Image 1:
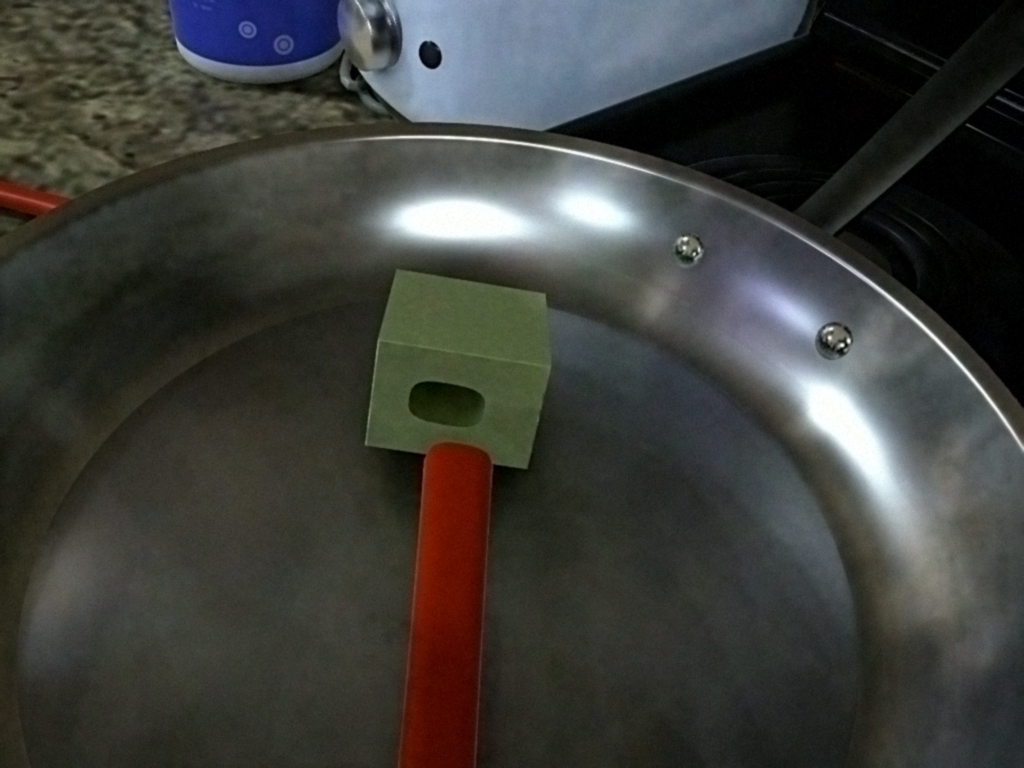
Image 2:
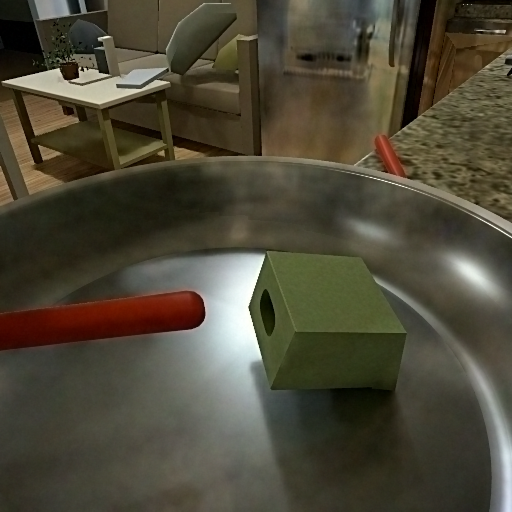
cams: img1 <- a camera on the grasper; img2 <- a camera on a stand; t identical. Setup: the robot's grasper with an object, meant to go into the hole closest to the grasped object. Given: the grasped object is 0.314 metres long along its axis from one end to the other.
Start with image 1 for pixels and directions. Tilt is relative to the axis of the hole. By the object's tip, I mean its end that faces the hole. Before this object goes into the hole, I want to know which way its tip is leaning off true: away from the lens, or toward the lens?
Toward the lens
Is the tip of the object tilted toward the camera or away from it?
toward
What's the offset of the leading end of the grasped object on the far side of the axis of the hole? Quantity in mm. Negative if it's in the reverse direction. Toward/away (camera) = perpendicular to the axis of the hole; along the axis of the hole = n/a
-5
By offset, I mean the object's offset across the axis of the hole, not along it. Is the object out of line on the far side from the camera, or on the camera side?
On the camera side, 5 mm.
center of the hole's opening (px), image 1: (446, 404)
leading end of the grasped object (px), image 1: (459, 448)
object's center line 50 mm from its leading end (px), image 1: (446, 622)
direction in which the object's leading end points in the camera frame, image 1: [0.01, -0.66, 0.76]
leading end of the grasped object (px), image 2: (204, 307)
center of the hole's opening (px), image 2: (267, 312)
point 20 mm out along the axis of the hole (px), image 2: (220, 311)
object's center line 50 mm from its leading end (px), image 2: (66, 324)
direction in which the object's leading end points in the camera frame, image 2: [0.97, -0.09, 0.22]
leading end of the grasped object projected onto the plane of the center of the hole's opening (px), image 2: (273, 309)
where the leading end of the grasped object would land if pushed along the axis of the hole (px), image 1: (464, 389)
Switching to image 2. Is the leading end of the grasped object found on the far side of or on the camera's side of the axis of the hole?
camera's side
